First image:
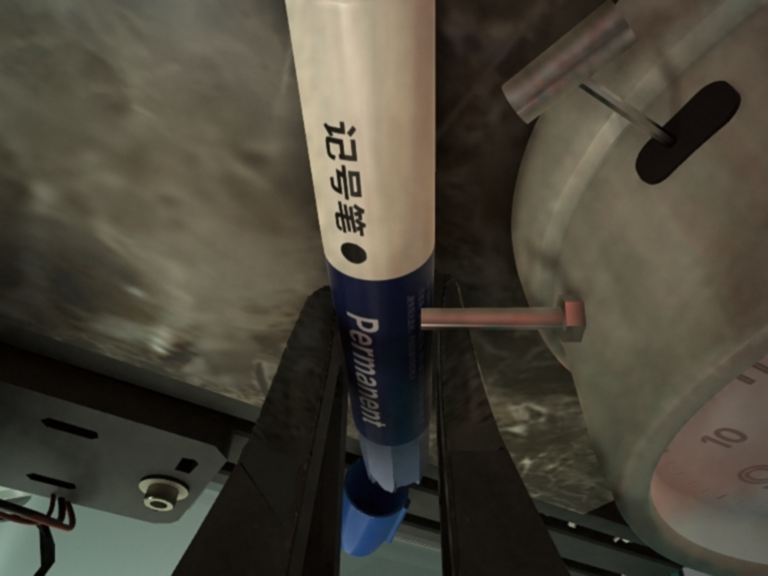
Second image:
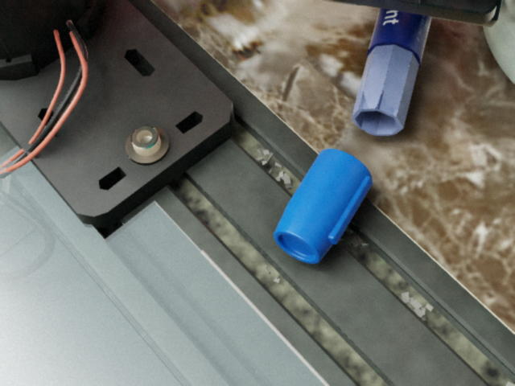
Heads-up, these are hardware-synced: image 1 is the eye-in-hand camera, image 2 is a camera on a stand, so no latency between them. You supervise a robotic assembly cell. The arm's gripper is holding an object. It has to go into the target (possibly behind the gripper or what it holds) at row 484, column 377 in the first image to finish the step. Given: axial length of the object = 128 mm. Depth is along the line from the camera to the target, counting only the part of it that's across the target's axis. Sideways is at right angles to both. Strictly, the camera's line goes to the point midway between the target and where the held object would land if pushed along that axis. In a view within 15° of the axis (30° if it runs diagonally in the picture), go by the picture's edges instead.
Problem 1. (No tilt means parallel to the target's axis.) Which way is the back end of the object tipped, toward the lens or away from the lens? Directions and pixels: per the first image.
Toward the lens
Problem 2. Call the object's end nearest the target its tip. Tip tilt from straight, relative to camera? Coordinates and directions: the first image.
7.9° away from the camera.
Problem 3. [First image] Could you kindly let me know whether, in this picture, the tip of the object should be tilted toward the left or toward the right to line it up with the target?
The tip should be tilted toward the left.
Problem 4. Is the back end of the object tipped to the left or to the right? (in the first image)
left
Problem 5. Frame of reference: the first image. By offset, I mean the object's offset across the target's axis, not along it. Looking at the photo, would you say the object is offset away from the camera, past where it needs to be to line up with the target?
No
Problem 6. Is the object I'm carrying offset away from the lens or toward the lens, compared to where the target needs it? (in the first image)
It's offset toward the lens.
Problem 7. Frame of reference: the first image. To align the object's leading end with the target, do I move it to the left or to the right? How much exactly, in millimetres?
Left, 3 mm
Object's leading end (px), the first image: (396, 461)
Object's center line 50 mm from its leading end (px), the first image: (388, 355)
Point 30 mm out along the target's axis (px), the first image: (397, 433)
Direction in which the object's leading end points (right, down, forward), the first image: [0.05, 0.70, 0.72]
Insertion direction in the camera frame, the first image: [-0.20, 0.72, 0.67]
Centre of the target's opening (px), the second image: (345, 168)
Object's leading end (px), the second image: (377, 123)
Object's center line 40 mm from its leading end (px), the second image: (400, 32)
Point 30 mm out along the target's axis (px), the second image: (384, 105)
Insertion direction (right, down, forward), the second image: [-0.51, 0.76, -0.40]
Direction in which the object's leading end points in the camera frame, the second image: [-0.28, 0.87, -0.41]
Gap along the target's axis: 20 mm
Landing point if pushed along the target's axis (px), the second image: (350, 165)
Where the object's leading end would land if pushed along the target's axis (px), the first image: (382, 494)
